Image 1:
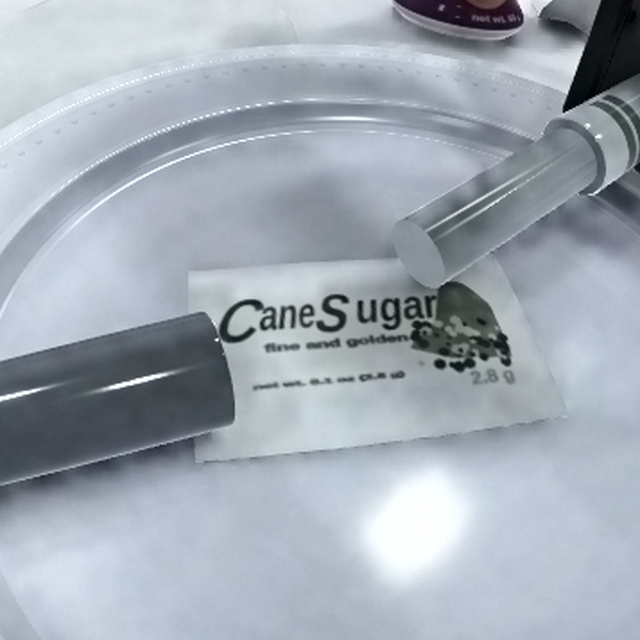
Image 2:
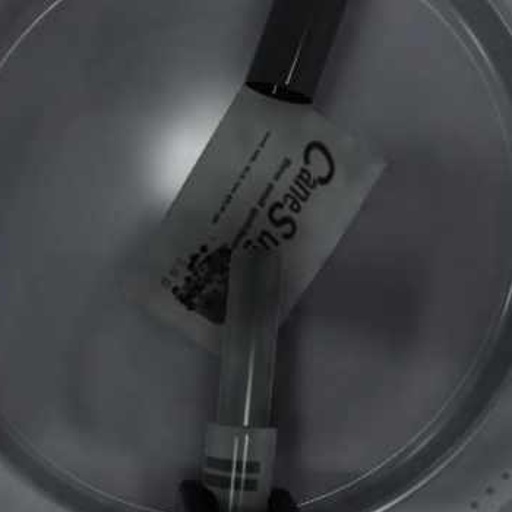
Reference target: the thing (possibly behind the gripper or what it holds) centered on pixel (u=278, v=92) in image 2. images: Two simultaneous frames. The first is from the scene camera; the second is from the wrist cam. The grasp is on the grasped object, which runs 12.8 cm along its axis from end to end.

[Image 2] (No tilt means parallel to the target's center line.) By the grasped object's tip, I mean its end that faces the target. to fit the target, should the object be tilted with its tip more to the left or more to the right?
right
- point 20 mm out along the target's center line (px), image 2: x=243, y=191
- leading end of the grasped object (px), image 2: x=257, y=253
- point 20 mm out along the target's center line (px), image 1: x=360, y=332
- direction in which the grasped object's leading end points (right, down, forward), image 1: [-0.80, 0.52, -0.29]

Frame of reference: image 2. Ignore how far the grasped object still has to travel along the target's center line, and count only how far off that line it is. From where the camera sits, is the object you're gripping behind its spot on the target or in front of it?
In front
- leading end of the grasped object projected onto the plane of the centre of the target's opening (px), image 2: x=314, y=97

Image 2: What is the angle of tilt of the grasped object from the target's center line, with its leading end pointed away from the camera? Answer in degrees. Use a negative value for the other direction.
10.4

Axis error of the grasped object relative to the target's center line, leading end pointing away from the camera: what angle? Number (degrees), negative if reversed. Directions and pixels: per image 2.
10.4

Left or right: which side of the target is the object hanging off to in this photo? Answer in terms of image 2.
right

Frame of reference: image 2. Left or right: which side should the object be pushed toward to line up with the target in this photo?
left
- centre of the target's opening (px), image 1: x=216, y=368
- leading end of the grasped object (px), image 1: x=417, y=254
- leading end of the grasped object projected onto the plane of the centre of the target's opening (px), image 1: x=201, y=300
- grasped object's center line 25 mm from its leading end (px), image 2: x=246, y=373

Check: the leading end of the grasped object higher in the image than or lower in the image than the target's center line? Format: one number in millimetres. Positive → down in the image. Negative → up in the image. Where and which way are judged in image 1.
-9

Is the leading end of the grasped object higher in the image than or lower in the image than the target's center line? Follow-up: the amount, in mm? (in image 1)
9 mm higher
